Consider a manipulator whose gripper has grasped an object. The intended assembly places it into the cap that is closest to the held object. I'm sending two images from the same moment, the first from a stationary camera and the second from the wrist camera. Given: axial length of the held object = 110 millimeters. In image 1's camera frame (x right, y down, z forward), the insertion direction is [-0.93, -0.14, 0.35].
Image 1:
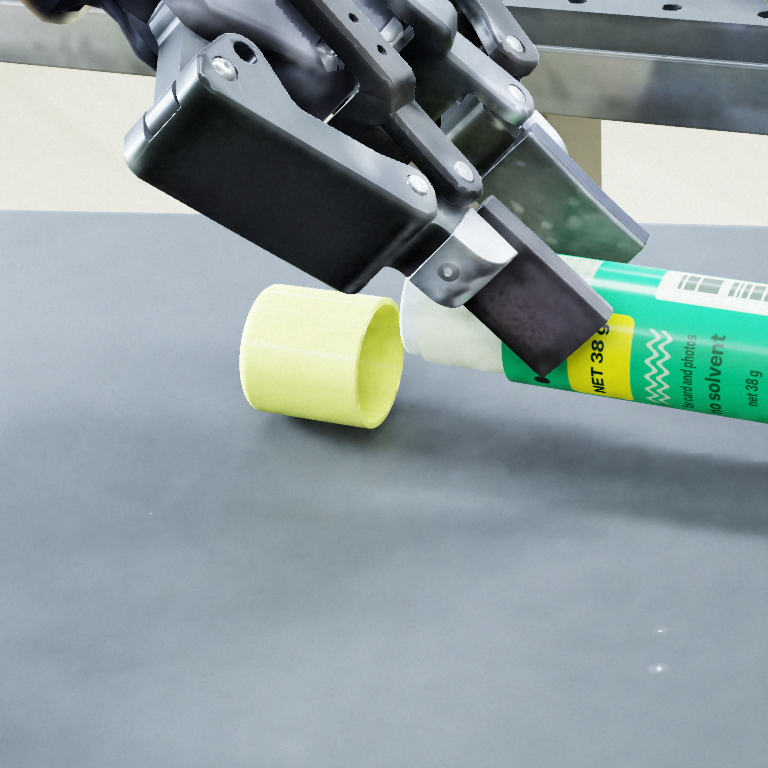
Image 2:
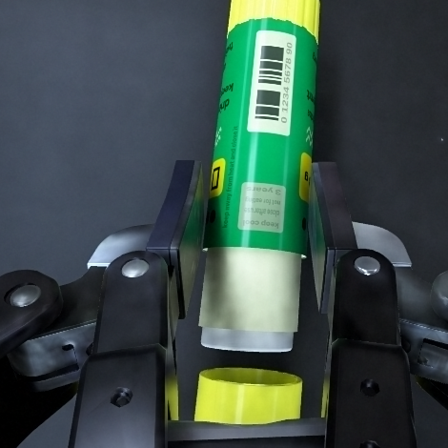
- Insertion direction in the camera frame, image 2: [-0.07, 0.96, -0.28]
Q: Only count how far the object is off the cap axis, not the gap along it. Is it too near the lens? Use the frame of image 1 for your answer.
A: Yes
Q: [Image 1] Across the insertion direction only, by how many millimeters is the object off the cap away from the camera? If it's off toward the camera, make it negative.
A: -6.5 mm
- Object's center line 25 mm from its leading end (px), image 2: (254, 254)
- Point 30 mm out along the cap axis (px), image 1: (502, 381)
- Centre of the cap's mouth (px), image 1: (380, 363)
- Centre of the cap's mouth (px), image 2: (251, 375)
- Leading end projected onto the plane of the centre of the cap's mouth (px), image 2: (243, 385)
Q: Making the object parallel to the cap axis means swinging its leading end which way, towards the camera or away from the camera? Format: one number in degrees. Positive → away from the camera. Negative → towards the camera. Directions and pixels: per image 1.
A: +1
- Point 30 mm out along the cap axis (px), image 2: (260, 273)
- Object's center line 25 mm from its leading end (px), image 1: (522, 316)
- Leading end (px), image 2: (246, 347)
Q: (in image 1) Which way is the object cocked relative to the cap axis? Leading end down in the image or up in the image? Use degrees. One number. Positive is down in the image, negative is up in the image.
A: -1
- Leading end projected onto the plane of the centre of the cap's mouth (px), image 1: (379, 294)
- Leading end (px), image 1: (417, 299)
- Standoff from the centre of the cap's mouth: 9.4 mm
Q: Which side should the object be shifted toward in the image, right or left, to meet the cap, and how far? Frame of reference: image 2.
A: Right, 2.1 mm
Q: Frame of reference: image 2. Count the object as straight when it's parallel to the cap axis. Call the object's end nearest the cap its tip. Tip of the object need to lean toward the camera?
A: No
